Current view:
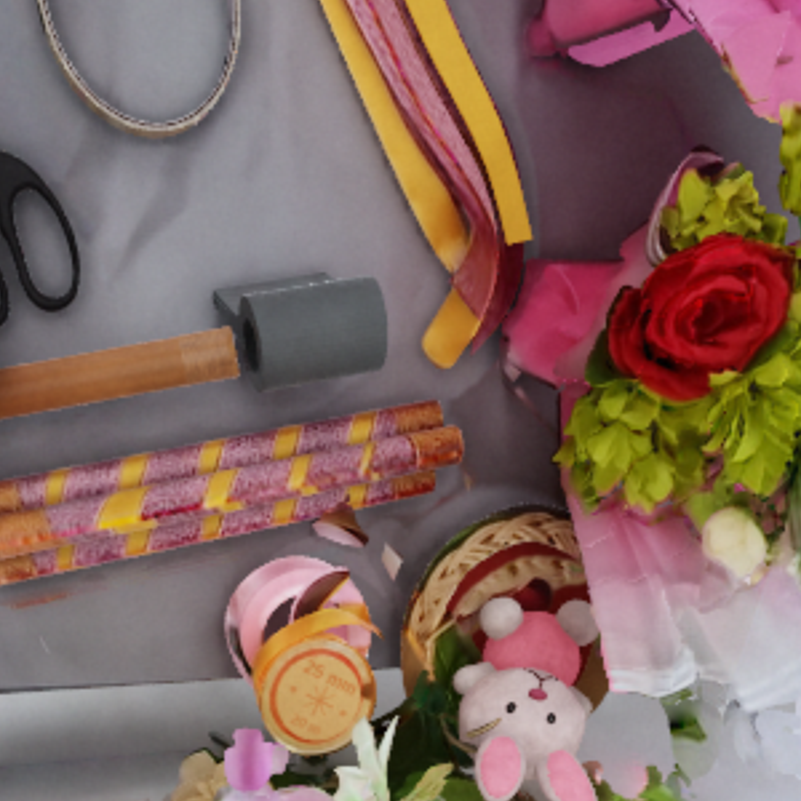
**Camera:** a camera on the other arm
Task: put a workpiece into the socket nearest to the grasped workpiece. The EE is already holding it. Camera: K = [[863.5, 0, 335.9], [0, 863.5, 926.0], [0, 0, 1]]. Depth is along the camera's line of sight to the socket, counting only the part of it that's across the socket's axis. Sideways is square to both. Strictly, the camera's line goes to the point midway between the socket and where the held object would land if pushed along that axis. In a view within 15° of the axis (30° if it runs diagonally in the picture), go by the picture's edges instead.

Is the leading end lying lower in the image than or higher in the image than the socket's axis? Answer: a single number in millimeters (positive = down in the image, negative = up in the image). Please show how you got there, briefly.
Leading end at (235, 351), socket at (250, 345)
Gap along the axis ≈ 8.7 mm
Pushed straight in, it lands at (255, 348)
Its miss has a component of 3.3 px down in the image
Scale that way ≈ 2.81 px/mm
Offset = 3.3 / 2.81 = 1.2 mm
So: 1.2
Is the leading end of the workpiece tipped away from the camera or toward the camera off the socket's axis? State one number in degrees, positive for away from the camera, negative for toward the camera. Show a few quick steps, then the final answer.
If it were straight, the workpiece would be seen about 77° from end-on
It's seen about 86° from end-on
Its back end leans 86 - 77 = 9° away from the camera, so its leading end points toward the camera
So: -9
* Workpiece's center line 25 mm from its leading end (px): (177, 362)
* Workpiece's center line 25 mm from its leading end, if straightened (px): (178, 361)
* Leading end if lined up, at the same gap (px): (231, 348)
